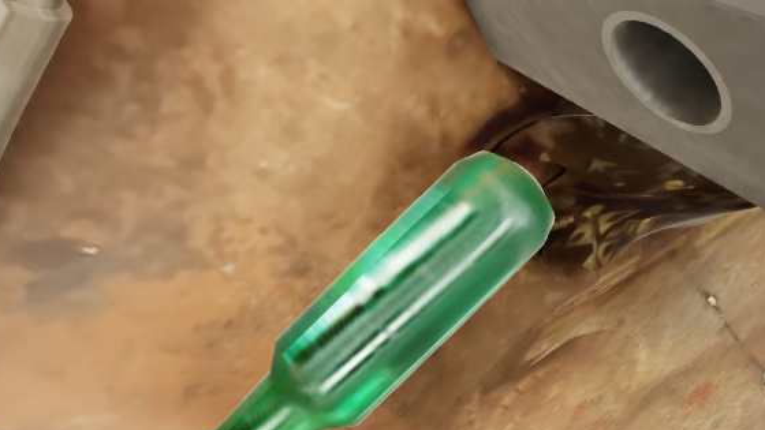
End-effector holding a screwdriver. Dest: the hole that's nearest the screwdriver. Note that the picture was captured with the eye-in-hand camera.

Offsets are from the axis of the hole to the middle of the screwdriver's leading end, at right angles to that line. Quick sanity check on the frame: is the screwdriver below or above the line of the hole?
Above

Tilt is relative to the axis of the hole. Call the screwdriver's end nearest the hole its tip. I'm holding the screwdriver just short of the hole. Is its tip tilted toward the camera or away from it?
Away from the camera.
